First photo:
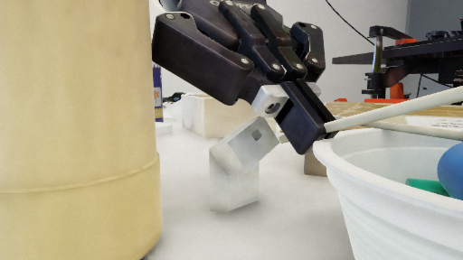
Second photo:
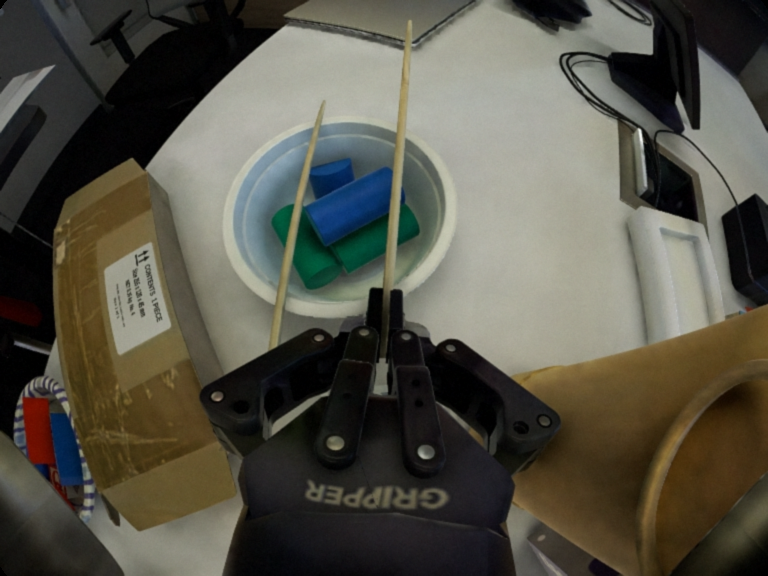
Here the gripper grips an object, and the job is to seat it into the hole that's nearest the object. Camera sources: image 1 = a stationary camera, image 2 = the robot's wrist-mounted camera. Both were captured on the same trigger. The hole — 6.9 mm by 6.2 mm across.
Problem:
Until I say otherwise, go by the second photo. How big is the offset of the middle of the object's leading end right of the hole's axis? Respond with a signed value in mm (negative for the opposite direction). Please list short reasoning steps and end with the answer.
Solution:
Leading end at [382, 357], hole at [387, 394]
Gap along the axis ≈ 18.4 mm
Pushed straight in, it lands at [379, 389]
Its miss has a component of 8.9 px left
Scale that way ≈ 1.86 px/mm
Offset = 8.9 / 1.86 = 4.8 mm
=> -4.8
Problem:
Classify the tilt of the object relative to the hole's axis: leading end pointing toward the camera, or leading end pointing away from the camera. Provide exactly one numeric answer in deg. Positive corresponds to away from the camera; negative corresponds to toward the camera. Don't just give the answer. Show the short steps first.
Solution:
If it were straight, the object would be seen about 76° from end-on
It's seen about 77° from end-on
Its rear end leans 77 - 76 = 1° away from the camera, so its leading end points toward the camera
=> -1
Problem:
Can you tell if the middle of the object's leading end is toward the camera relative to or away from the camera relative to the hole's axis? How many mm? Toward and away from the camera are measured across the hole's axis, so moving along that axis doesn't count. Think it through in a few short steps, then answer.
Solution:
The second photo: leading end at [382, 357], hole at [387, 394]
The first photo: leading end at [282, 139], hole at [256, 135]
Let g be the gap along the axis, d the offset away from the second photo's camera, and s the offset to the right in the second photo
s ≈ -4.8 mm
In the second photo it looks 19.5 mm out along the axis: 0.94 g + 0.34 d + 0.01 s = 19.5
In the first photo it looks 7.4 mm across the axis (down is positive): 0.99 d - 0.17 s = 7.4
Solving: g = 18.4 mm, d = 6.7 mm
=> away, 6.7 mm
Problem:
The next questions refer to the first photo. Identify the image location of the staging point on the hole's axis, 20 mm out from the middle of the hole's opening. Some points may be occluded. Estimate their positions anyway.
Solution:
[275, 128]
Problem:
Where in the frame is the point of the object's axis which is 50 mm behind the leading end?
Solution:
[349, 121]
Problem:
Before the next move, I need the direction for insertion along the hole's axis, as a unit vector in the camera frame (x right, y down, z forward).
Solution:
[-0.49, 0.21, 0.85]
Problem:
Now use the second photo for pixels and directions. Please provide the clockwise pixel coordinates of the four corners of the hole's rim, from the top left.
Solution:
[379, 392], [391, 391], [396, 395], [384, 396]
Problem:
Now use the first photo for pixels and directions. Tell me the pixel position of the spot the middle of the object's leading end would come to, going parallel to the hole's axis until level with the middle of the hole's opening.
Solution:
[264, 144]
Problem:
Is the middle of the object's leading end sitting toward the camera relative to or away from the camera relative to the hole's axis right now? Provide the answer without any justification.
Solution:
away
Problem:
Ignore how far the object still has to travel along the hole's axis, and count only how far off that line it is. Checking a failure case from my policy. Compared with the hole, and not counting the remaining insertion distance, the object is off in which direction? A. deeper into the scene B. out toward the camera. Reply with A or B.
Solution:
A
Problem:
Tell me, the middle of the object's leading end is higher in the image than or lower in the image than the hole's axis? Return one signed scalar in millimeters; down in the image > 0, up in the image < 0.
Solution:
7.3
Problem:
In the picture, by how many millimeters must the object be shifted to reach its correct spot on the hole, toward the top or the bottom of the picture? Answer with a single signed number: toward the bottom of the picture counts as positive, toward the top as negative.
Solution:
-7.3 mm
